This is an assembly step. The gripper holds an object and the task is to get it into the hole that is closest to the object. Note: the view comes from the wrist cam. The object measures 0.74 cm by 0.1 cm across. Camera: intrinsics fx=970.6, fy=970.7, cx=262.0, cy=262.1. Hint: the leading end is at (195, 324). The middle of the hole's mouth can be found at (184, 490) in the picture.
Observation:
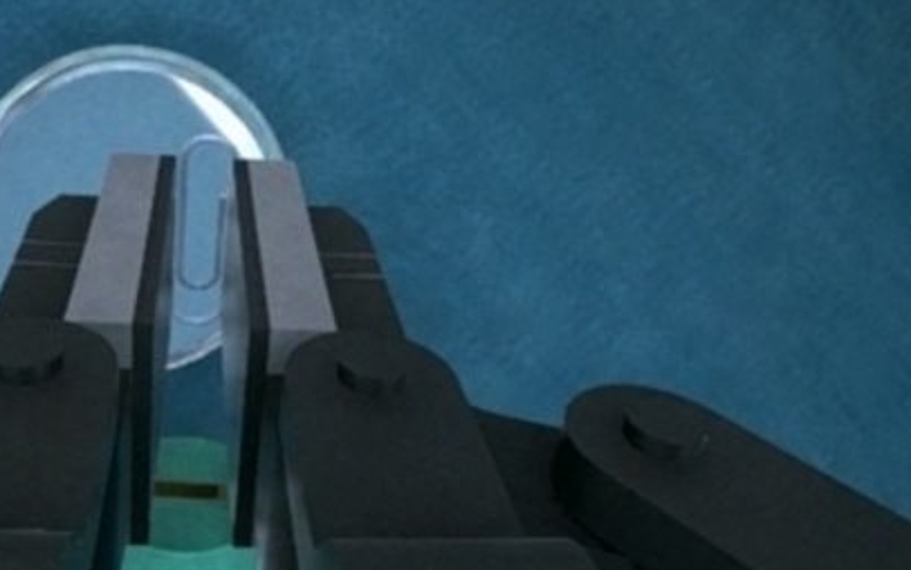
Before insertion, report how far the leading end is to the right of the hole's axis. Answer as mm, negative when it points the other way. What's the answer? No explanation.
-0.2

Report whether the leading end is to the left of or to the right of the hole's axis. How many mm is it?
left, 0.2 mm

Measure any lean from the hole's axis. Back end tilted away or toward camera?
toward

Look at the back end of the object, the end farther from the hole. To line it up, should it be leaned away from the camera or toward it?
Away

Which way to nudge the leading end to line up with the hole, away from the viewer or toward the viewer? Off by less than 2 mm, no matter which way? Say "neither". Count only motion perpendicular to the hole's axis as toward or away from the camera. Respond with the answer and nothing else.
neither
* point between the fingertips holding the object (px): (199, 265)
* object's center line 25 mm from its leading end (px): (204, 157)
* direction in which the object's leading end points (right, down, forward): [-0.08, 0.74, 0.66]
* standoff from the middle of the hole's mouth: 26.0 mm
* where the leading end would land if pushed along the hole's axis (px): (183, 487)
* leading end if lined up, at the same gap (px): (197, 327)
